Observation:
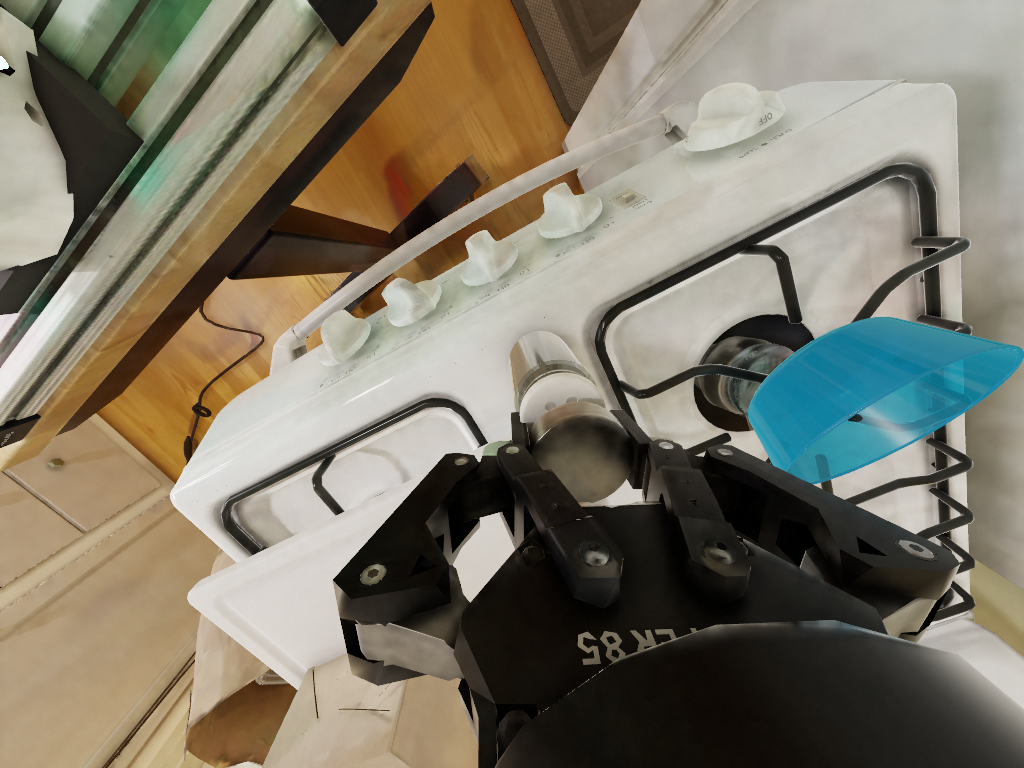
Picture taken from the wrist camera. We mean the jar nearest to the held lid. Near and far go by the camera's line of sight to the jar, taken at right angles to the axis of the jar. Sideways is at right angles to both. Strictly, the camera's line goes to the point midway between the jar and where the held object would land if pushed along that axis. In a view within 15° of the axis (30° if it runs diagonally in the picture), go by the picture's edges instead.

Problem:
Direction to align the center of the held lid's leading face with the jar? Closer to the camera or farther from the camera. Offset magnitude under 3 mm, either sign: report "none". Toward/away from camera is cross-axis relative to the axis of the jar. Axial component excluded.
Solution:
Closer
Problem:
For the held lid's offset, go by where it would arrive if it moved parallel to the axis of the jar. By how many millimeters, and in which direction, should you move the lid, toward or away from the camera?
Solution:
12 mm toward the camera
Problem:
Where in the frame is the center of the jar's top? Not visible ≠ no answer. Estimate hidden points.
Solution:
[563, 417]
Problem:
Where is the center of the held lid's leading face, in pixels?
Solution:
[574, 445]
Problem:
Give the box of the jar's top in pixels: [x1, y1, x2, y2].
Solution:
[520, 376, 606, 454]
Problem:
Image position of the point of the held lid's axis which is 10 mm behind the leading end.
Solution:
[579, 457]
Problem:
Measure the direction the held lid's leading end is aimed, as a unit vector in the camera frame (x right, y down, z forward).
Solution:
[-0.05, -0.35, 0.94]
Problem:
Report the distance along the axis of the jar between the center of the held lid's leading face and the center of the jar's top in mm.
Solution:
6 mm
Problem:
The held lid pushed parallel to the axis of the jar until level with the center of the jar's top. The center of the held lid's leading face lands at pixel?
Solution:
[572, 439]
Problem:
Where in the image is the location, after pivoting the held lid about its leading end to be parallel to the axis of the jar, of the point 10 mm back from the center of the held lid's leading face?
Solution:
[579, 457]
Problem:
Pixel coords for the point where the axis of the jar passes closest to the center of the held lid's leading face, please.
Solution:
[566, 423]
